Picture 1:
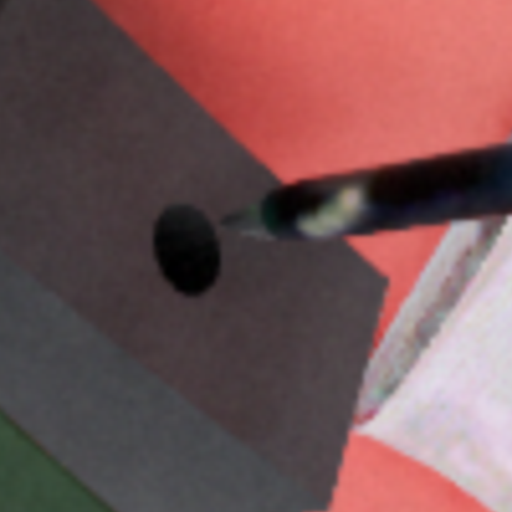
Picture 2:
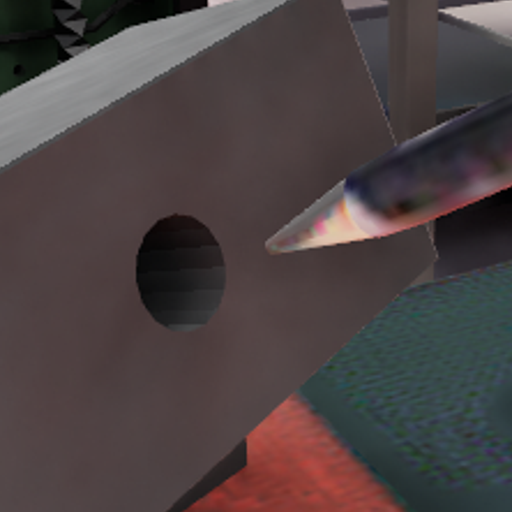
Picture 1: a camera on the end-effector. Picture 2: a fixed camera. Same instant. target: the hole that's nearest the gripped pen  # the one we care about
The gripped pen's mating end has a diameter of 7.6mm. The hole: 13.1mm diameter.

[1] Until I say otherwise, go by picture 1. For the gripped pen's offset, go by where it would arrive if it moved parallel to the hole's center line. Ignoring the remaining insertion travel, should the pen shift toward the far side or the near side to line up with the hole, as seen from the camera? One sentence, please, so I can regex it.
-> It should shift toward the far side.

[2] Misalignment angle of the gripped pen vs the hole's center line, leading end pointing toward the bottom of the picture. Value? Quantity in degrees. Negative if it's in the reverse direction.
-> -3

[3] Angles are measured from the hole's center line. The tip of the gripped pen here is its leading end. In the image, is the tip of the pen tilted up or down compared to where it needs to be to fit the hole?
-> up

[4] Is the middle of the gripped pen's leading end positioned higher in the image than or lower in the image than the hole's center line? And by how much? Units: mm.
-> 2.2 mm higher

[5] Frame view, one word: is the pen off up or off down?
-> up

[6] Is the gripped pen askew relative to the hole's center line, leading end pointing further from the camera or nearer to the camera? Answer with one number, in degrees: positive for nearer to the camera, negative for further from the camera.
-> -15

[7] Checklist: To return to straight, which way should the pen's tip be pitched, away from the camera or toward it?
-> The tip should be pitched 15° toward the camera.
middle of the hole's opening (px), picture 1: [187, 248]
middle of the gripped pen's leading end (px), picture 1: [225, 223]
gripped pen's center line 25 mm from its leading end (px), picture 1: [336, 206]
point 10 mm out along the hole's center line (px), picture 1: [240, 237]
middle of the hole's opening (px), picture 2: [182, 273]
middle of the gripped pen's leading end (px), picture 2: [270, 247]
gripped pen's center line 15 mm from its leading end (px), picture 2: [375, 200]
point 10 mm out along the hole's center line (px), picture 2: [245, 268]
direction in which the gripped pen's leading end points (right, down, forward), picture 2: [-0.76, 0.29, 0.59]
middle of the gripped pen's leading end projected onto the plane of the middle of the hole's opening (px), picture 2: [202, 253]
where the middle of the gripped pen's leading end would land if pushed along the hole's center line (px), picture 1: [168, 236]
